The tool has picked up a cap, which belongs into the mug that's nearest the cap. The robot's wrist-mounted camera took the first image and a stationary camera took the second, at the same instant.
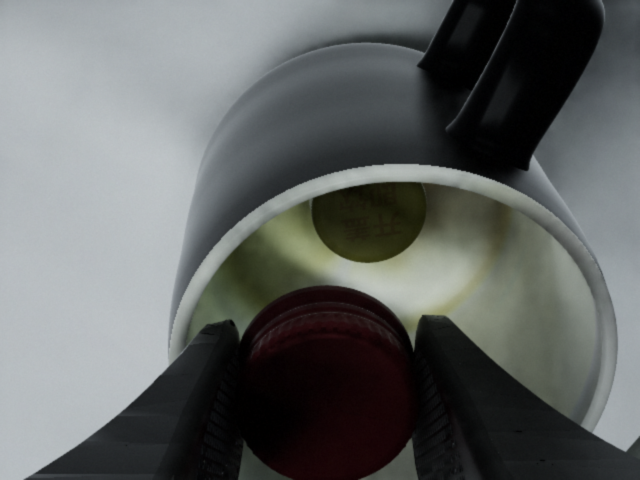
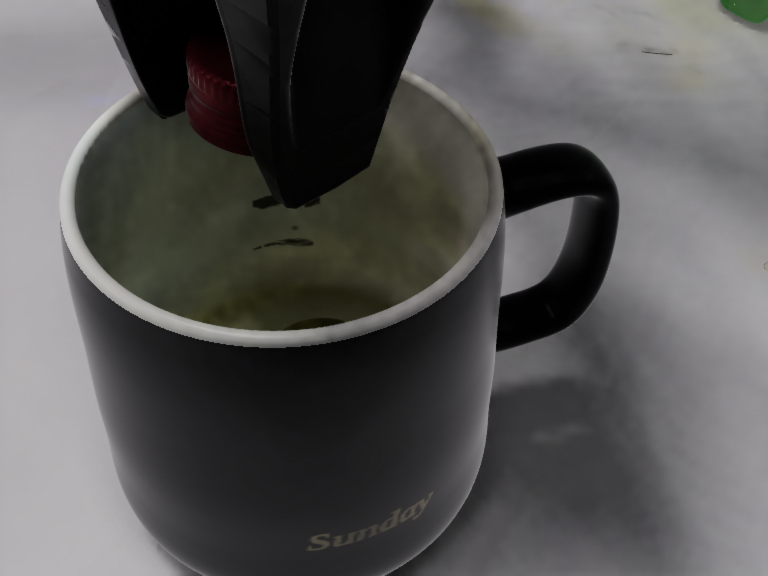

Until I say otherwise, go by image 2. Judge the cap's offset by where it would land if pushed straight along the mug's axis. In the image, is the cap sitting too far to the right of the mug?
No
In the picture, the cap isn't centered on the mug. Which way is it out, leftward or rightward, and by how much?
Leftward, 2.5 mm
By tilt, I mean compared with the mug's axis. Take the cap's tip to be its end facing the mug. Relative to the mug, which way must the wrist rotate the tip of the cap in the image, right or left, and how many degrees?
Right, 5 degrees
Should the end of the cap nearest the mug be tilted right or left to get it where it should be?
right
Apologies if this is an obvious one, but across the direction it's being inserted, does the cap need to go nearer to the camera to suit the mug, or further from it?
nearer
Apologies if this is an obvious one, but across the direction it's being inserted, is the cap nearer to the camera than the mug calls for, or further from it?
further
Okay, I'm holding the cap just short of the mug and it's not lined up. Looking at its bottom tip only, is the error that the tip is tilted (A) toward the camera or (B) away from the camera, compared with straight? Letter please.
A
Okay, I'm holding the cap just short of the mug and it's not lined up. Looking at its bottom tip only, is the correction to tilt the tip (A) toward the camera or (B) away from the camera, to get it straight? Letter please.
B
